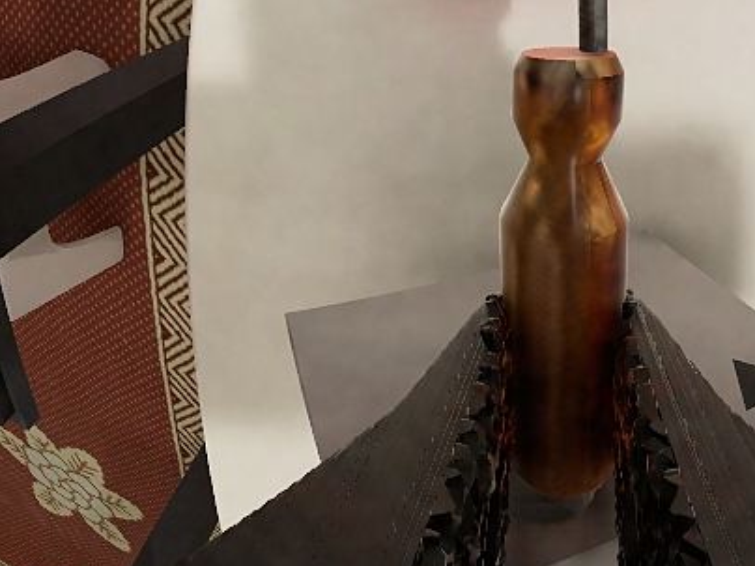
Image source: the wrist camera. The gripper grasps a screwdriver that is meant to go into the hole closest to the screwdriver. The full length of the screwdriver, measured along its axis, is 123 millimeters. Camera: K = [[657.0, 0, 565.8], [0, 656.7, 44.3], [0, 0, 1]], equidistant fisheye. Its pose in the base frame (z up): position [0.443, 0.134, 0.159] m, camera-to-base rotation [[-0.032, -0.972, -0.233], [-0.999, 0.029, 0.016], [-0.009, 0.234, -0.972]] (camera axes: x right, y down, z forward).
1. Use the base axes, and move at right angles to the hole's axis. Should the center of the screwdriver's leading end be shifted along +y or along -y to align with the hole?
+y
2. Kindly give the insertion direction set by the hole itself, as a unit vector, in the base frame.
[-1.00, 0.04, 0.00]
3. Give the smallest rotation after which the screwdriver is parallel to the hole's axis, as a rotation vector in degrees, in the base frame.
[0, -6, 0]
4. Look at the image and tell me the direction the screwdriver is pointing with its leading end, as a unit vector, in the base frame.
[-0.99, 0.04, 0.11]
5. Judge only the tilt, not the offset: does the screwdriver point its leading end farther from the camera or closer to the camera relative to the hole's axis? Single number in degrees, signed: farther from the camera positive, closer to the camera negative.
-6.3
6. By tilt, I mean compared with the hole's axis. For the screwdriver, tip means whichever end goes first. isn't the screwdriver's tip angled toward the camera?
yes
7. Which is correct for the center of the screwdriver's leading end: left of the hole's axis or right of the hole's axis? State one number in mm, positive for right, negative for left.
3.8
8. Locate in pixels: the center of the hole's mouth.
(539, 480)
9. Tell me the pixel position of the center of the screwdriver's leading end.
(562, 468)
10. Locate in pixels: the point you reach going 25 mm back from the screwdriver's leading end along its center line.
(564, 344)
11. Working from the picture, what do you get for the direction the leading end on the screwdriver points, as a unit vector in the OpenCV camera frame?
[-0.01, 0.99, 0.12]
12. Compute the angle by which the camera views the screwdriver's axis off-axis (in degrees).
45.9
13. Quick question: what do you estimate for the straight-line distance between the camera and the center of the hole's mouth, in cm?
11.5 cm
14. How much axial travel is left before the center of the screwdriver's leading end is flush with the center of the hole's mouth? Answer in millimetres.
3.7 mm
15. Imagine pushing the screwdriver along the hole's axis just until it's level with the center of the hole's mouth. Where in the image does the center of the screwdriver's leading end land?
(562, 481)
